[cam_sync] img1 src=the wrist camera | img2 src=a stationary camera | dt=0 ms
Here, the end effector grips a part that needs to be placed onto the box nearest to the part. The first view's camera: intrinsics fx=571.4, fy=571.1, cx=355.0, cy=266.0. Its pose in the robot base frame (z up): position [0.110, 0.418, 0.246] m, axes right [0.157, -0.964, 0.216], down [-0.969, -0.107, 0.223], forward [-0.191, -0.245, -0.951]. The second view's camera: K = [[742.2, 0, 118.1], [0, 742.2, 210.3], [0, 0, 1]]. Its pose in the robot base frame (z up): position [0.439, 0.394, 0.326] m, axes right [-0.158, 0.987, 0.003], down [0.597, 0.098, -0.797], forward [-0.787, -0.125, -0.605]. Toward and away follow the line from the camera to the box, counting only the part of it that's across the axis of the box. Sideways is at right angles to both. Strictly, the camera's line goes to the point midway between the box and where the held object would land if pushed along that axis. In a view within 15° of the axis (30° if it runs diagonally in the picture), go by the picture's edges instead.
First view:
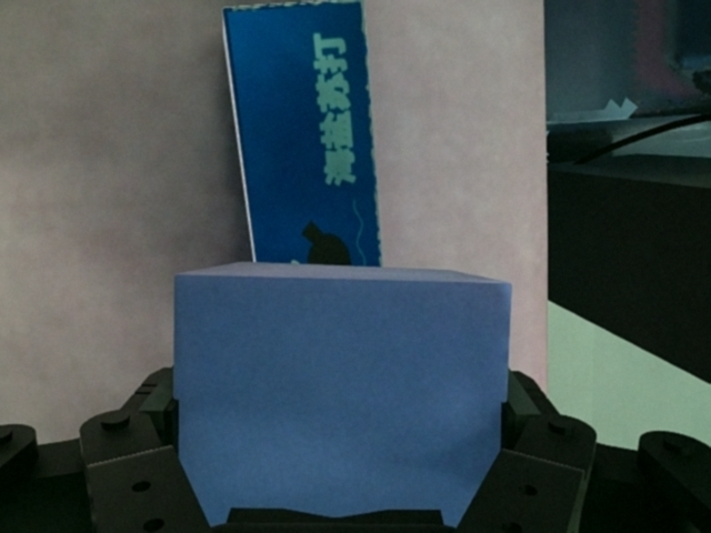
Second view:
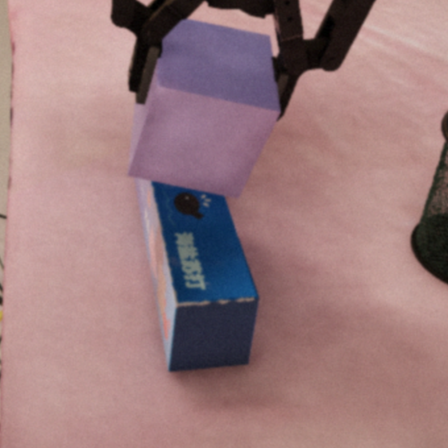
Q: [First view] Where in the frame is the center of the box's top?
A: (327, 317)
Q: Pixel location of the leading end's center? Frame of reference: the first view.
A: (342, 372)
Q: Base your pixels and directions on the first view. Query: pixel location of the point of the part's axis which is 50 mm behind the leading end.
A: (339, 418)
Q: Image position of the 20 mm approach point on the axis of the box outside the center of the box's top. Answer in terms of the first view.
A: (337, 336)
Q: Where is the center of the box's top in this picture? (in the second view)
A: (186, 185)
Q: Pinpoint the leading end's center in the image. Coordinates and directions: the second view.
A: (184, 148)
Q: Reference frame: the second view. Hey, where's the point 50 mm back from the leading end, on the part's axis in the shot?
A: (207, 87)
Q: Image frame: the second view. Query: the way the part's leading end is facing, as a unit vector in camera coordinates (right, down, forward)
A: [-0.20, 0.65, 0.74]
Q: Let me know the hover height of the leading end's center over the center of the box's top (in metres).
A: 0.020 m
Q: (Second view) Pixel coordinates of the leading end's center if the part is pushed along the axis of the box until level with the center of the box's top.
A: (182, 174)
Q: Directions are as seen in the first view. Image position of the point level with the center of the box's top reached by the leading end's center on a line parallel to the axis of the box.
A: (331, 350)
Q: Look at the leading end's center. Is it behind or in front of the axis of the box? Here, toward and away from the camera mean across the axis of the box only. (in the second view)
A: Behind
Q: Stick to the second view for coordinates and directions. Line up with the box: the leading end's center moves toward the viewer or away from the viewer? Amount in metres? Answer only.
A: Toward, 0.012 m
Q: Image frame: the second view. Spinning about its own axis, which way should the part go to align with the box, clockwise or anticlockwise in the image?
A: It should go anticlockwise.
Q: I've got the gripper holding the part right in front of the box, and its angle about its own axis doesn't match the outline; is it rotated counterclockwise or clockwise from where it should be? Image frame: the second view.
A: It's rotated 8.5° clockwise from where it should be.
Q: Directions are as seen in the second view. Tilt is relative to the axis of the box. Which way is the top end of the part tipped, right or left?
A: It's tipped right.
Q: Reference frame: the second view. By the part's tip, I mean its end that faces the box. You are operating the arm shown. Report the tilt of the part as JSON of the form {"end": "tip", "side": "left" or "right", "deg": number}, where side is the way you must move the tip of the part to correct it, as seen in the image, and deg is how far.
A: {"end": "tip", "side": "right", "deg": 12.8}
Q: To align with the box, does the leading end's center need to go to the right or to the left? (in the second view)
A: Right
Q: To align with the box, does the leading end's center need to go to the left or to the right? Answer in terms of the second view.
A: Right
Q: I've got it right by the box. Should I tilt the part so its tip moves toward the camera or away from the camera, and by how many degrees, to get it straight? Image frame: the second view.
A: Tip toward the camera, 10.1°
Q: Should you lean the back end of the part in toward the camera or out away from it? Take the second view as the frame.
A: away
